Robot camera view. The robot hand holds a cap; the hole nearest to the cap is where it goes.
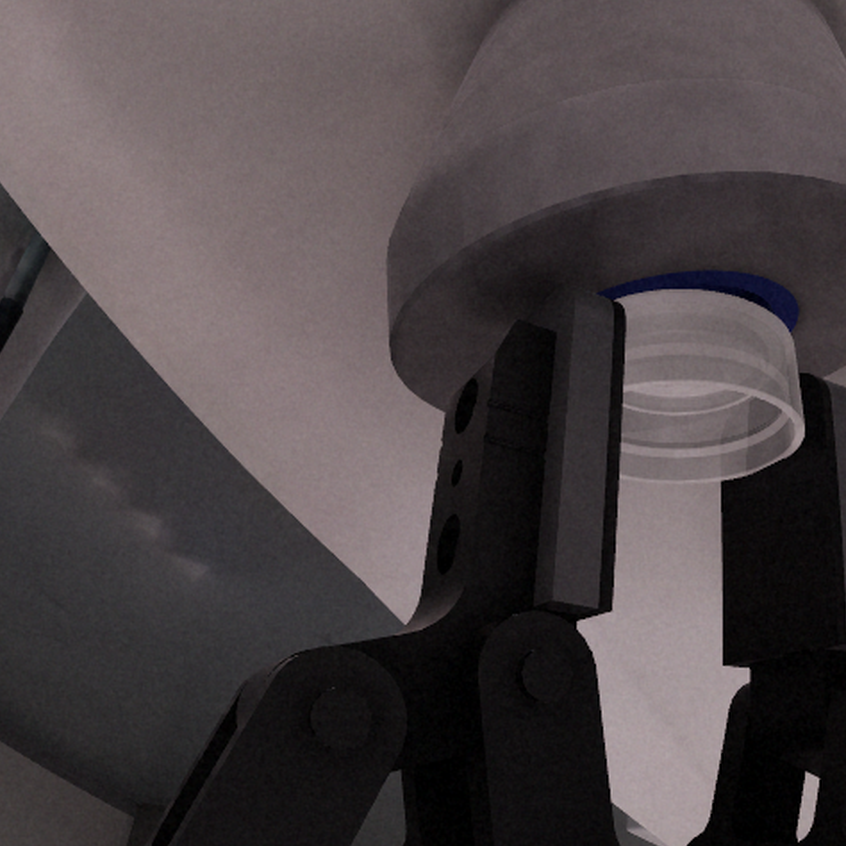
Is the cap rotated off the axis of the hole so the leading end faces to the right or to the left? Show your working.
Leading end at x=677, y=351
10 mm back along its center line: x=678, y=418
If it were straight, that would be at x=691, y=420
The difference has a component of 12.1 px to the left
At about 7.68 px/mm, that's 12.1 / 7.68 = 1.6 mm
Its tail end leans asin(1.6 / 10) = 9° that way, so its leading end points to the right
So: right

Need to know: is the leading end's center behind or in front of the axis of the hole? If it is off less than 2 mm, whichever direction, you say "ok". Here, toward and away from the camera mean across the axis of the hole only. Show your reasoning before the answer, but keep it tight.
Leading end at x=677, y=351, hole at x=665, y=341
Gap along the axis ≈ 5.1 mm
Pushed straight in, it lands at x=671, y=318
Its miss has a component of 21.5 px toward the viewer
Scale that way ≈ 3.01 px/mm
Offset = 21.5 / 3.01 = 7.1 mm
So: in front

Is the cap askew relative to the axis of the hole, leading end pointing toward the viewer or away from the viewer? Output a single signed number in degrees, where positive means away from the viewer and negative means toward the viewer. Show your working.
Leading end at x=677, y=351
10 mm back along its center line: x=678, y=418
If it were straight, that would be at x=691, y=420
The difference has a component of 2.8 px toward the viewer
At about 2.5 px/mm, that's 2.8 / 2.5 = 1.1 mm
Its tail end leans asin(1.1 / 10) = 6° that way, so its leading end points away from the viewer
So: 6

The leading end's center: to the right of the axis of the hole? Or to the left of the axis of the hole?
right
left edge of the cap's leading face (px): x=564, y=357
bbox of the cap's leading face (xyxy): [562, 285, 793, 402]
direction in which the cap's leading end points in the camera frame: [0.04, -0.89, 0.46]
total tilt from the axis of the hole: 11°
